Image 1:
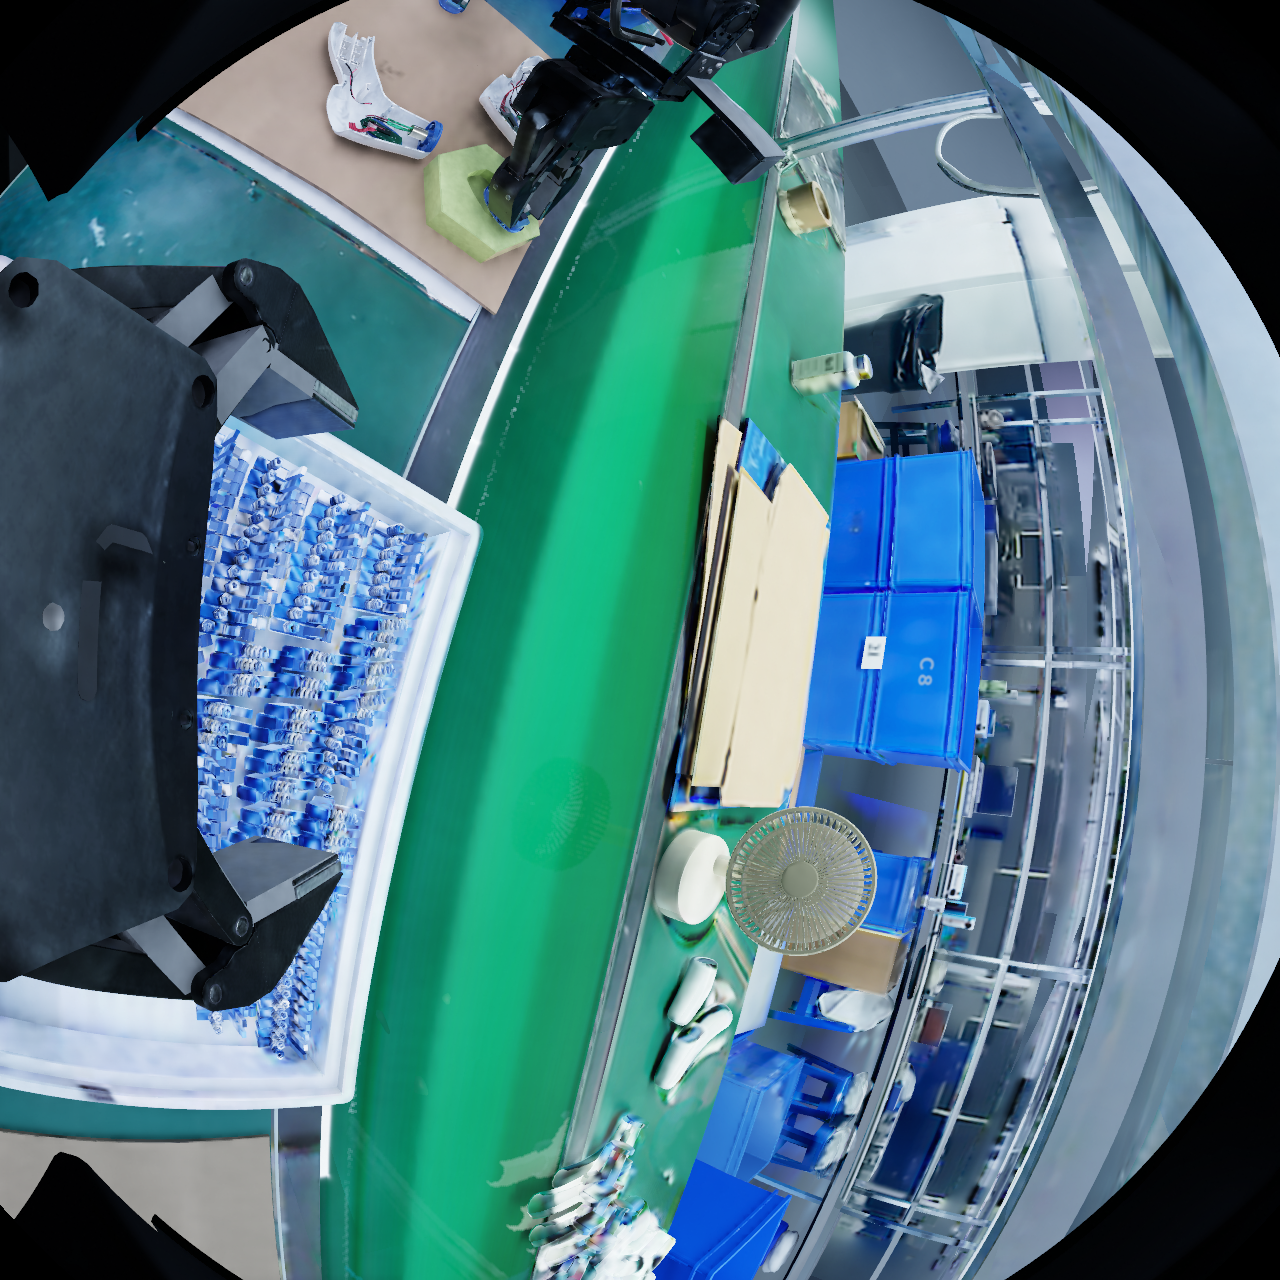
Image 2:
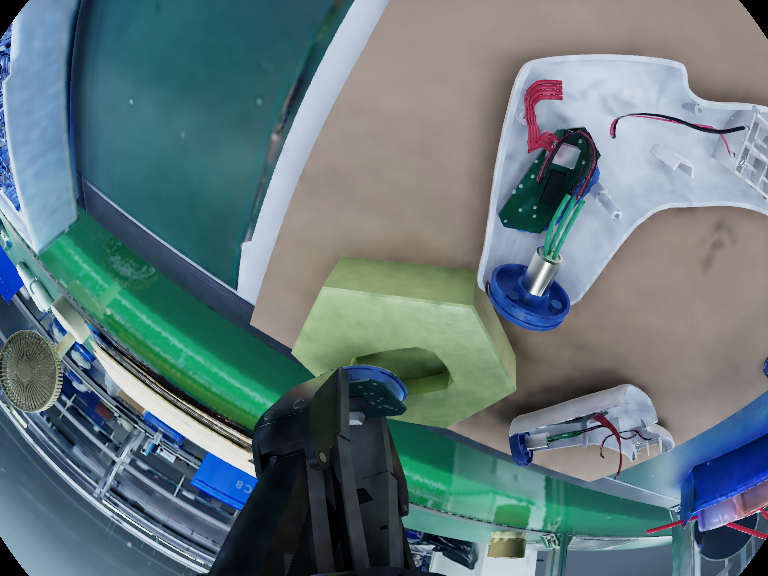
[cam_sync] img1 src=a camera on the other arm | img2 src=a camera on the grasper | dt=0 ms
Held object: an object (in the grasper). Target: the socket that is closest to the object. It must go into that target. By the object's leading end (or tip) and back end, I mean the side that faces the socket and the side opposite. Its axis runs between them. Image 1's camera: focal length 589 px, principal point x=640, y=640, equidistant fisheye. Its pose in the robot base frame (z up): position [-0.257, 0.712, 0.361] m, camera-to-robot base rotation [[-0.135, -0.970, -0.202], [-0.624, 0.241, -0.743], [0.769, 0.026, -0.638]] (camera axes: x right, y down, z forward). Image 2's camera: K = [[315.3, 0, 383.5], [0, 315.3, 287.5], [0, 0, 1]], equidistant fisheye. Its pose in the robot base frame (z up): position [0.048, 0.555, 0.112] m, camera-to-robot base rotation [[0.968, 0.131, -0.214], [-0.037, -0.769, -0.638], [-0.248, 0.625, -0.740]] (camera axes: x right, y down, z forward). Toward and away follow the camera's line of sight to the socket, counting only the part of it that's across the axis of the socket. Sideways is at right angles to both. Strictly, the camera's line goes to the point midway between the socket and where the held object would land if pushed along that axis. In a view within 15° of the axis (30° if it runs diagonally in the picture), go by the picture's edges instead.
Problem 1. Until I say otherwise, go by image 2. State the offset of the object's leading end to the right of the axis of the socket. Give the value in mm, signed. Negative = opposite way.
-15.3
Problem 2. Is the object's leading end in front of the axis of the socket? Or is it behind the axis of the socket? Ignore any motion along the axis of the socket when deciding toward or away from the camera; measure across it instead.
behind
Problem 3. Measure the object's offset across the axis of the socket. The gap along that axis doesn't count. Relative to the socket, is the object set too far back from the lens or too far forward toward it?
Too far back from the lens, 9.9 mm.
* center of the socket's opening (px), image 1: x=491, y=194
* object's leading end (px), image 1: x=502, y=210
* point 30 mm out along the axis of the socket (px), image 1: x=515, y=176
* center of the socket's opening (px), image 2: x=397, y=375
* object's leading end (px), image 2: x=361, y=383
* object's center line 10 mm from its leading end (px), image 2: x=354, y=400
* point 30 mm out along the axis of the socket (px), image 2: x=381, y=431
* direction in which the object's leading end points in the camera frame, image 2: [0.25, -0.61, 0.75]
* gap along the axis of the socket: 4.8 mm
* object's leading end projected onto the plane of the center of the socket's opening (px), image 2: x=363, y=376
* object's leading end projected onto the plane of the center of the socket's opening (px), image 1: x=498, y=212
